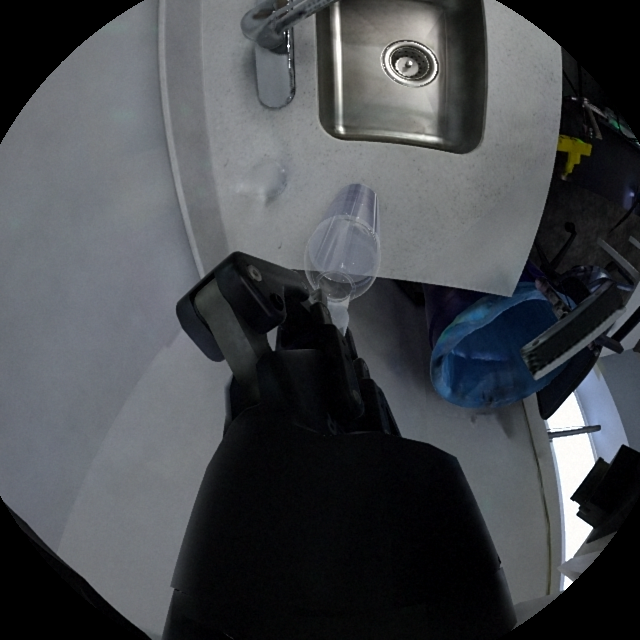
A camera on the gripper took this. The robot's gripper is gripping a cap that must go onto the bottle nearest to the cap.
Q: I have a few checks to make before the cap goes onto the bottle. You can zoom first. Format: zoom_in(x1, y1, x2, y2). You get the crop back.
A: zoom_in(270, 240, 370, 340)
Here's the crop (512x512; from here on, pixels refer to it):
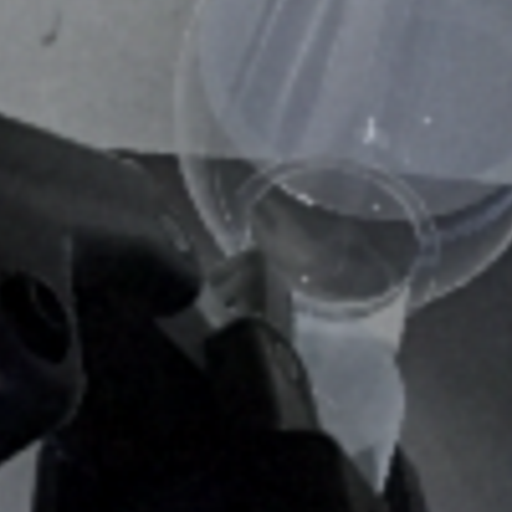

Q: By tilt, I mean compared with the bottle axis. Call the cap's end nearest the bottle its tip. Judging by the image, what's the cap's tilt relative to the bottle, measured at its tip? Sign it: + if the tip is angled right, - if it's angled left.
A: 5°

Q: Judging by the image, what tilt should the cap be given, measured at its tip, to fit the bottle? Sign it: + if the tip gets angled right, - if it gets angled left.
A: -5°

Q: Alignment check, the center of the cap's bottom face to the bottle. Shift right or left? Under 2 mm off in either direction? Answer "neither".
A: neither

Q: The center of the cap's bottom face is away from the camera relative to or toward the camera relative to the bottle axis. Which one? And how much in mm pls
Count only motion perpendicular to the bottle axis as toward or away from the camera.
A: 0.0 mm

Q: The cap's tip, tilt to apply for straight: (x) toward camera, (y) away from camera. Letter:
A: x

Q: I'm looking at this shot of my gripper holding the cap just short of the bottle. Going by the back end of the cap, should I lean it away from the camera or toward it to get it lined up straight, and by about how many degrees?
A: Away from the camera, 5°

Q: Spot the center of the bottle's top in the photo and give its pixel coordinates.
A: (329, 254)

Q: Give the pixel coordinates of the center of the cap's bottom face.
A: (294, 391)

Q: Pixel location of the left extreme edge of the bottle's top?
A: (224, 226)

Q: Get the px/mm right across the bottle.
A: 6.6

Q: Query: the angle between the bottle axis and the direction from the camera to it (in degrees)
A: 36 degrees

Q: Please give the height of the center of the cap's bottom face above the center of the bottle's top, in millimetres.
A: 32.2 mm

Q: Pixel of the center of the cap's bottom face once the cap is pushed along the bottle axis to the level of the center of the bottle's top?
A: (330, 254)
